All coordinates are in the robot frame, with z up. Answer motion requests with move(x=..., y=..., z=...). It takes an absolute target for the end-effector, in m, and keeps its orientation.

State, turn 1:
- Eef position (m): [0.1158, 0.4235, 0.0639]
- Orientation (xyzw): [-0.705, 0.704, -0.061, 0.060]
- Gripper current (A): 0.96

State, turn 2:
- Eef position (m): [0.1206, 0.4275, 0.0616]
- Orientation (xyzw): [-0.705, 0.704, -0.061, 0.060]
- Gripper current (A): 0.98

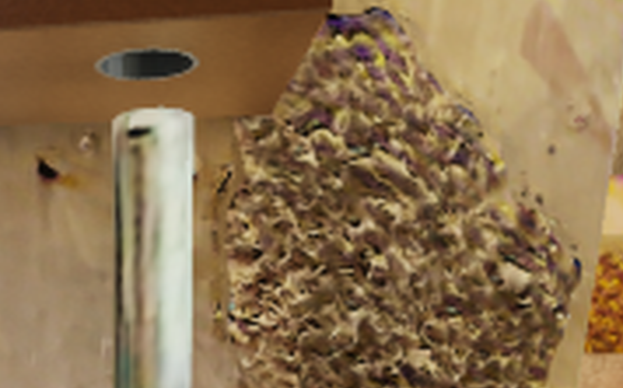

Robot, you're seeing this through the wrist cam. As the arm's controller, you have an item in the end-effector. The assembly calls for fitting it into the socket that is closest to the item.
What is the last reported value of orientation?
[-0.705, 0.704, -0.061, 0.060]
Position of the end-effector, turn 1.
[0.1158, 0.4235, 0.0639]
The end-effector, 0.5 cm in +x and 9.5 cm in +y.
move(x=0.1256, y=0.5225, z=0.0616)
